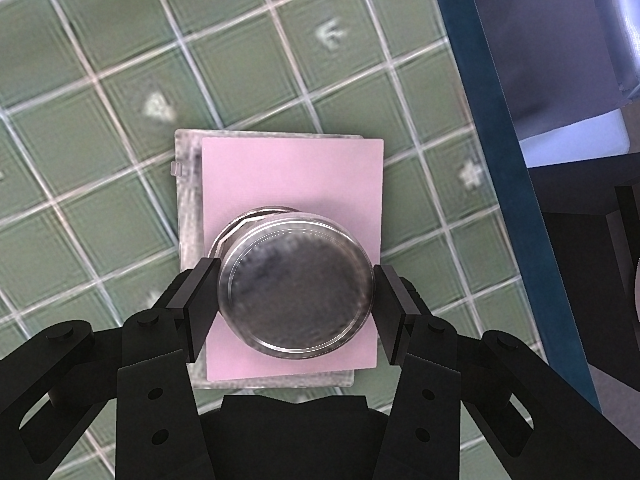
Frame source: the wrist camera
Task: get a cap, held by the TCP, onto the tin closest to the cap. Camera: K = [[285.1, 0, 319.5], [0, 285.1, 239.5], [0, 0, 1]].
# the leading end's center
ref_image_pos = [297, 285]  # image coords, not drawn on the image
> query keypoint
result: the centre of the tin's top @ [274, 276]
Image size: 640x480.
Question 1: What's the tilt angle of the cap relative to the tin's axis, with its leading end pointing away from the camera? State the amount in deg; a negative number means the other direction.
-9

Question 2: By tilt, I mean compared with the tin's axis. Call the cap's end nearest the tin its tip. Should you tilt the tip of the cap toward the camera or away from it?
away

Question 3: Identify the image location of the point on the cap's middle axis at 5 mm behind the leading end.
[297, 290]

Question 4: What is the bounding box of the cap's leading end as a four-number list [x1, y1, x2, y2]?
[221, 212, 371, 348]

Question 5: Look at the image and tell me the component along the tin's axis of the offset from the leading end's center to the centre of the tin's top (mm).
8.5 mm

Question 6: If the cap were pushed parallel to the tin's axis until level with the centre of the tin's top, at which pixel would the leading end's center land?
[297, 280]

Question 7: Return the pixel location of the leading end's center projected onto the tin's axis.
[272, 281]
